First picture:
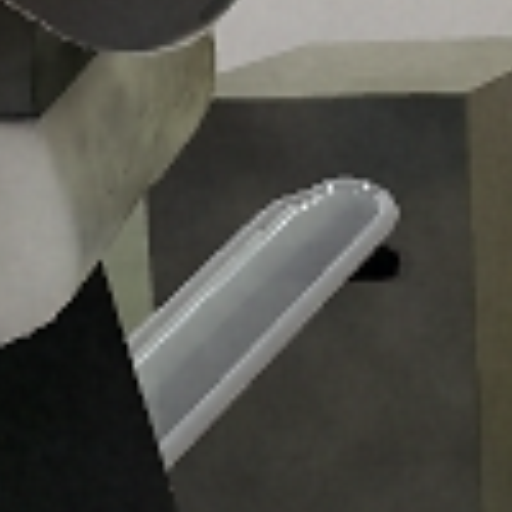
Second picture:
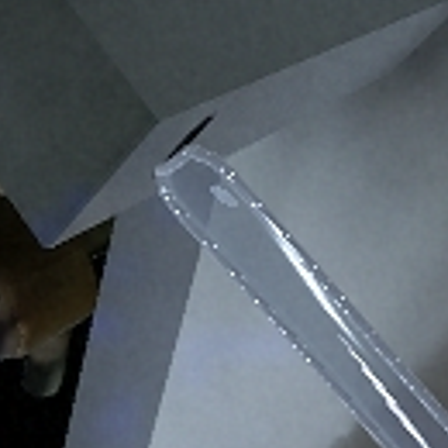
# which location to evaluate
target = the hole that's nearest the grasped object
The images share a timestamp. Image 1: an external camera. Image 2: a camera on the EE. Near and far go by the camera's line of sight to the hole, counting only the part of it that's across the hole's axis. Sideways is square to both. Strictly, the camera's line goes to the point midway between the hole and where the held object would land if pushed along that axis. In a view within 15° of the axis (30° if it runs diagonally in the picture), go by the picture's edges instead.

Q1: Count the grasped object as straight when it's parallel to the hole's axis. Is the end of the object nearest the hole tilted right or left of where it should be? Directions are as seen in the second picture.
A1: left

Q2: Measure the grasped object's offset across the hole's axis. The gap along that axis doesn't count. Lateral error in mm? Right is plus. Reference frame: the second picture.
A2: -2 mm

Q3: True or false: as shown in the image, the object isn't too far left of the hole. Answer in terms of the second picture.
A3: False

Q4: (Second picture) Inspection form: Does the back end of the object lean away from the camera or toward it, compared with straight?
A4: The back end leans 19° away from the camera.

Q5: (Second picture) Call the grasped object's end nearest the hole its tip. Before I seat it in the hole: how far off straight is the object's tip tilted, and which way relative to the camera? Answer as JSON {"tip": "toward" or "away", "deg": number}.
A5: {"tip": "toward", "deg": 19}

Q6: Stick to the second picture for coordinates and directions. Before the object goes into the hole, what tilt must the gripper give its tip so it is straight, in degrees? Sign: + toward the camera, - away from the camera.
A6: -19°

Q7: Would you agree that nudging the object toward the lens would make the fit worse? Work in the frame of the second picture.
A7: Yes
